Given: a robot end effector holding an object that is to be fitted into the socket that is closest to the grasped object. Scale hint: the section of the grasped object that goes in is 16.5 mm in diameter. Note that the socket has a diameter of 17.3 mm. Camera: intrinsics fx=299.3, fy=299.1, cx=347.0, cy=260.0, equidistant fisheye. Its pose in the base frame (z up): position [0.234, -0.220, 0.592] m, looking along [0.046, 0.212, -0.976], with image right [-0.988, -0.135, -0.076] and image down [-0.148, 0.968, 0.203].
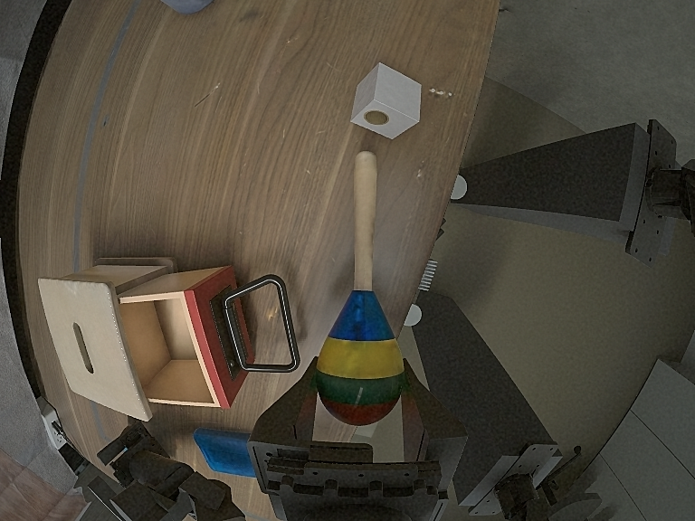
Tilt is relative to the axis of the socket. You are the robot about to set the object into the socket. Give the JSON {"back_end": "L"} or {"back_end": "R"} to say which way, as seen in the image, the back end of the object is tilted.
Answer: {"back_end": "R"}
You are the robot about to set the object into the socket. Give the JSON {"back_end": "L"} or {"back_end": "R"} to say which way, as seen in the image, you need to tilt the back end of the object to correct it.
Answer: {"back_end": "L"}
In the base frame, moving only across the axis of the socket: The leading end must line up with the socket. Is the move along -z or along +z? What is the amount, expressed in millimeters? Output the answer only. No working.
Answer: 2.8 mm +z
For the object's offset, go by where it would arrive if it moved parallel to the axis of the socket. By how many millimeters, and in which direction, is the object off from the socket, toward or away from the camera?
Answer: 3.1 mm away from the camera
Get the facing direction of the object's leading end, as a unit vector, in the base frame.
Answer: [0.12, -0.94, -0.33]
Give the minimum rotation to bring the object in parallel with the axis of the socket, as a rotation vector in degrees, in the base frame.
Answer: [1, 2, -6]
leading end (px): (365, 154)
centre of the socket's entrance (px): (376, 117)
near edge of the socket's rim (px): (377, 111)
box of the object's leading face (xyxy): [356, 149, 375, 158]
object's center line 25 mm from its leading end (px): (365, 184)
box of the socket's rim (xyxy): [365, 111, 387, 124]
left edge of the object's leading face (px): (356, 153)
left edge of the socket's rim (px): (365, 116)
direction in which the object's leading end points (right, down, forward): [0.03, -0.99, 0.13]
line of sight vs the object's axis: 62°
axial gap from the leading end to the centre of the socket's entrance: 32.4 mm
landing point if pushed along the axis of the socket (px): (371, 119)
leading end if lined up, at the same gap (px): (371, 152)
